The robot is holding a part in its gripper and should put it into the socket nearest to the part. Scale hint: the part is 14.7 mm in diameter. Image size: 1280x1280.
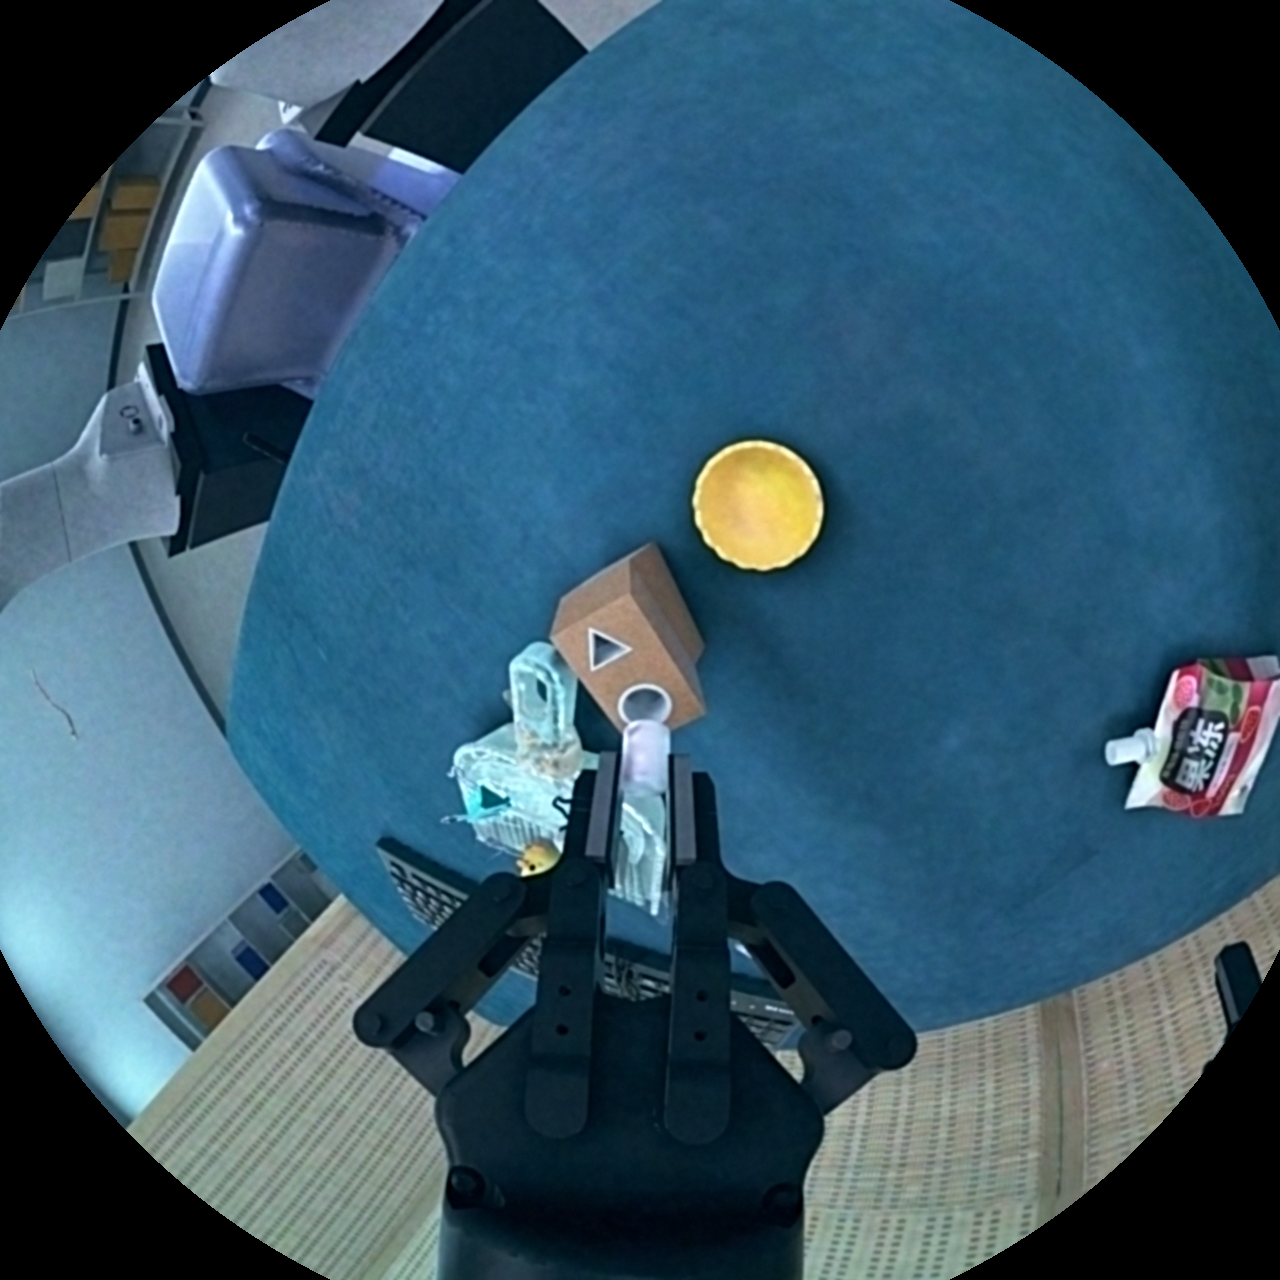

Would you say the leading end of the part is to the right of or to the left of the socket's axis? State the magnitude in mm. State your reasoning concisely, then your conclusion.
Leading end at (647, 730), socket at (644, 706)
Gap along the axis ≈ 13.5 mm
Pushed straight in, it lands at (645, 706)
Its miss has a component of 0.4 px to the right
Scale that way ≈ 2.87 px/mm
Offset = 0.4 / 2.87 = 0.1 mm
Answer: 0.1 mm right
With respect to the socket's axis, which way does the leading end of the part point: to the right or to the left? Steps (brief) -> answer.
Leading end at (647, 730)
20 mm back along its center line: (644, 785)
If it were straight, that would be at (650, 770)
The difference has a component of 6.7 px to the left
At about 3.36 px/mm, that's 6.7 / 3.36 = 2.0 mm
Its back end leans asin(2.0 / 20) = 6° that way, so its leading end points to the right
Answer: right
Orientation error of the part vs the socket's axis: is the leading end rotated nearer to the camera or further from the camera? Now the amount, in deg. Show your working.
Leading end at (647, 730)
20 mm back along its center line: (644, 785)
If it were straight, that would be at (650, 770)
The difference has a component of 18.0 px further from the camera
At about 2.43 px/mm, that's 18.0 / 2.43 = 7.4 mm
Its back end leans asin(7.4 / 20) = 22° that way, so its leading end points nearer to the camera
Answer: 22° nearer
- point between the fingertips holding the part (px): (644, 788)
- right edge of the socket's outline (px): (667, 705)
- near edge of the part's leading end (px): (645, 718)
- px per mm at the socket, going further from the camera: 2.4
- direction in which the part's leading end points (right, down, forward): [0.04, -0.75, 0.66]
